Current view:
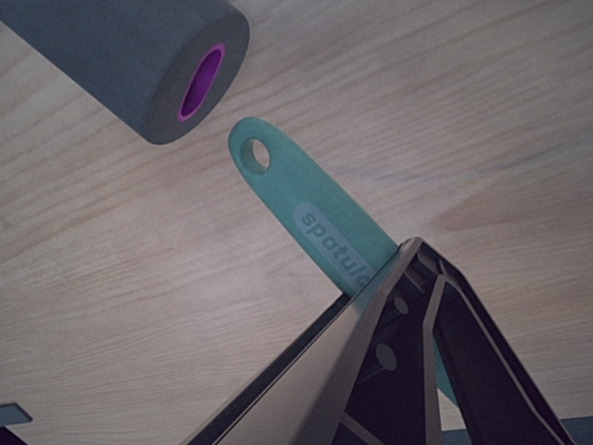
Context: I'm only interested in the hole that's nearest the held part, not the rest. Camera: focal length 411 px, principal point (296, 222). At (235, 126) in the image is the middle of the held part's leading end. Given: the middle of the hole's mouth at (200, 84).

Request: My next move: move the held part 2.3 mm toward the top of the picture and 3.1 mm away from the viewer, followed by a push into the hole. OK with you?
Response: No. Tilt the held part's tail end 7.3 deg toward the top of the picture and 4.3 deg away from the viewer, pivoting on its leading end. Then make that move, and slide it straight in.
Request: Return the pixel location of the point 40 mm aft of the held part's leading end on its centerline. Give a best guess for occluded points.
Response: (362, 261)
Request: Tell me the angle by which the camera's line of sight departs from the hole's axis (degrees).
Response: 68.6 deg
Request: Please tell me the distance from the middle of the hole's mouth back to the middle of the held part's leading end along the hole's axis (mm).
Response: 12.7 mm
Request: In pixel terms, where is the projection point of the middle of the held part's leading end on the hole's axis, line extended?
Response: (244, 120)
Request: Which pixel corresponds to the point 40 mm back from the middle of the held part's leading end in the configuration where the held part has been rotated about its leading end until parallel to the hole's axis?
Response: (377, 243)
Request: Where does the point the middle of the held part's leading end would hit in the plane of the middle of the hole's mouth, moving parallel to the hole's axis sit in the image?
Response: (190, 89)
